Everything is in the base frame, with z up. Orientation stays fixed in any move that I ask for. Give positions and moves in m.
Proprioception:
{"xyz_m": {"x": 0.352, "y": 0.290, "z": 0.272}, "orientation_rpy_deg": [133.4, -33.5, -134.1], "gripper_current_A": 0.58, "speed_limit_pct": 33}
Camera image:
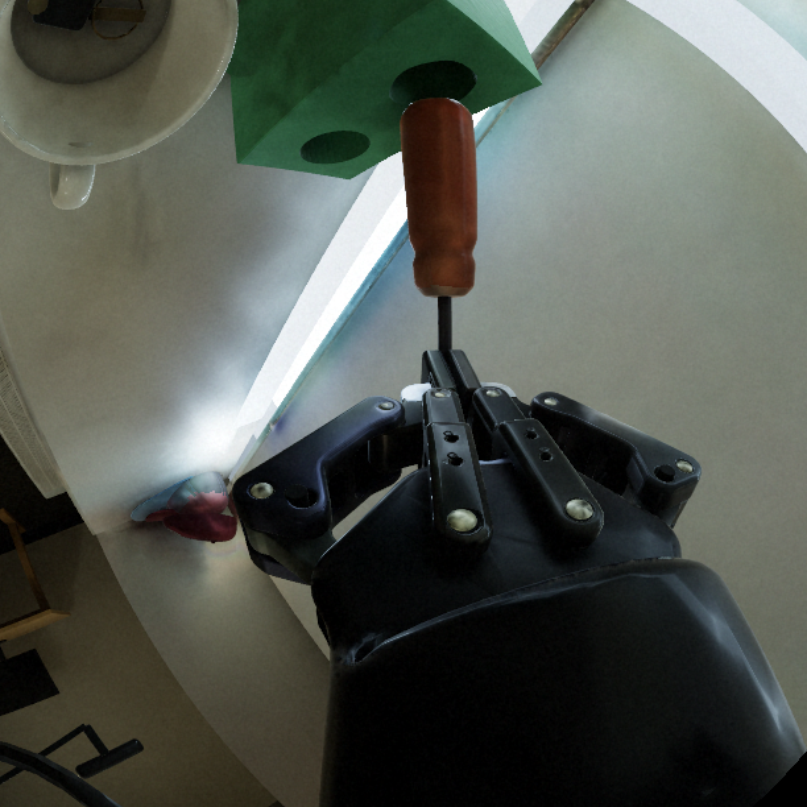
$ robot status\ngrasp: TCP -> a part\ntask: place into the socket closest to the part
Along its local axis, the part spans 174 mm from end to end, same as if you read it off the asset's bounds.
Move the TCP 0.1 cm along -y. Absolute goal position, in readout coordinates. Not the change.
{"x": 0.352, "y": 0.289, "z": 0.272}
